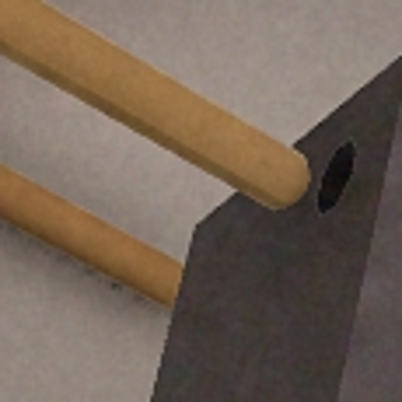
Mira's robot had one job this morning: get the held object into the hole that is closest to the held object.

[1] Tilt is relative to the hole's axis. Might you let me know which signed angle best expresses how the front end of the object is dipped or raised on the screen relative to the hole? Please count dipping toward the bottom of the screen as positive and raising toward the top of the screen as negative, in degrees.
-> +8°
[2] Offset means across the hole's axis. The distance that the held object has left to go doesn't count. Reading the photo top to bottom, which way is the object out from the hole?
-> Toward the bottom
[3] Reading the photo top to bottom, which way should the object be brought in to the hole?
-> Toward the top
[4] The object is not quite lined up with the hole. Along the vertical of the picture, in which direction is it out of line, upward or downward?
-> Downward
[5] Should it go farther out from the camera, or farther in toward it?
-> Farther out from the camera, 2.4 mm.
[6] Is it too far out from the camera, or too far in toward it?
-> Too far in toward the camera, 2.4 mm.
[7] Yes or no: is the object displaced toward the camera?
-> Yes
